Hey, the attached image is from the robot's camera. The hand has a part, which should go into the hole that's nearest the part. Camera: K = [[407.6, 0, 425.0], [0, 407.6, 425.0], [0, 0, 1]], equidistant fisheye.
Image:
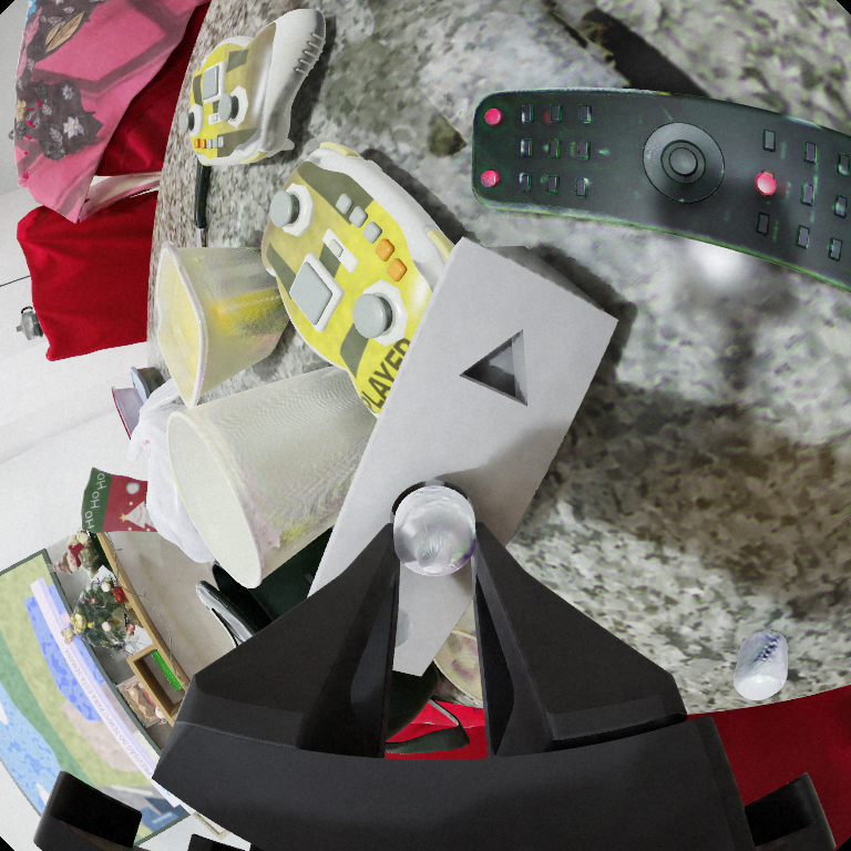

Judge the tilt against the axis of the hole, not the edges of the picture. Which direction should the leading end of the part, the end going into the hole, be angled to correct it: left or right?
left
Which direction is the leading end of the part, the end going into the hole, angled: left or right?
right
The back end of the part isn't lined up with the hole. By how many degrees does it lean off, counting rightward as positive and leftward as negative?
-6°
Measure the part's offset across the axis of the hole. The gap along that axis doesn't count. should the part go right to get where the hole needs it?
no
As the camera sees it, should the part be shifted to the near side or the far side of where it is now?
the far side
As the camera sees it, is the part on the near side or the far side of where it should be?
the near side
